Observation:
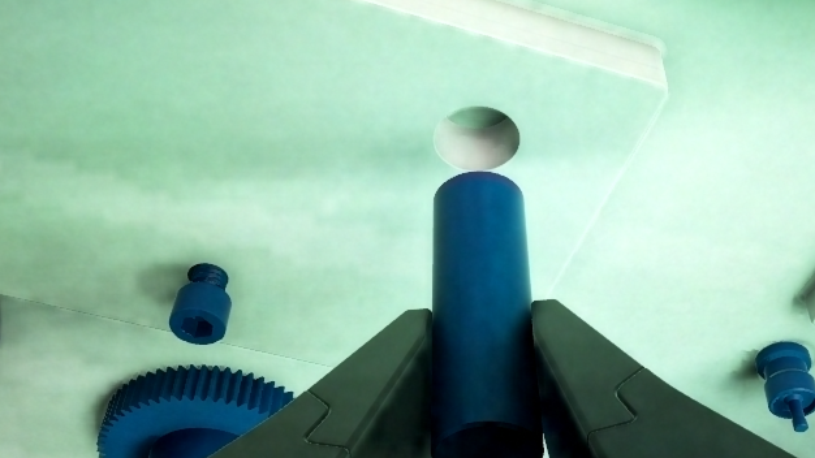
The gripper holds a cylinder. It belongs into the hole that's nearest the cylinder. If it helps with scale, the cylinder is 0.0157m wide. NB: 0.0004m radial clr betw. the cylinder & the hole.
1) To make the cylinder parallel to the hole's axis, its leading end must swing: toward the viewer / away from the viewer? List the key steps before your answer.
Leading end at (478, 201)
30 mm back along its center line: (483, 343)
If it were straight, that would be at (478, 339)
The difference has a component of 4.3 px away from the viewer
At about 4.2 px/mm, that's 4.3 / 4.2 = 1.0 mm
Its tail end leans asin(1.0 / 30) = 2° that way, so its leading end points toward the viewer
=> Away

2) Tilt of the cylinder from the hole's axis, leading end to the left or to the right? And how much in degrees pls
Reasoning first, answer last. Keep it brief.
Leading end at (478, 201)
30 mm back along its center line: (483, 343)
If it were straight, that would be at (478, 339)
The difference has a component of 4.6 px to the right
At about 6.62 px/mm, that's 4.6 / 6.62 = 0.7 mm
Its tail end leans asin(0.7 / 30) = 1° that way, so its leading end points to the left
=> 1° left

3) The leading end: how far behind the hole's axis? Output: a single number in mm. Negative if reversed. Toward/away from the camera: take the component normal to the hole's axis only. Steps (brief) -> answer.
Leading end at (478, 201), hole at (476, 140)
Gap along the axis ≈ 27.4 mm
Pushed straight in, it lands at (478, 102)
Its miss has a component of 37.4 px toward the viewer
Scale that way ≈ 3.96 px/mm
Offset = 37.4 / 3.96 = 9.4 mm
=> -9.4
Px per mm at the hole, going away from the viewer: 3.8
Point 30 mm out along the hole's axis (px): (476, 250)
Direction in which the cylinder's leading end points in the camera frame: [0.01, -0.68, 0.73]
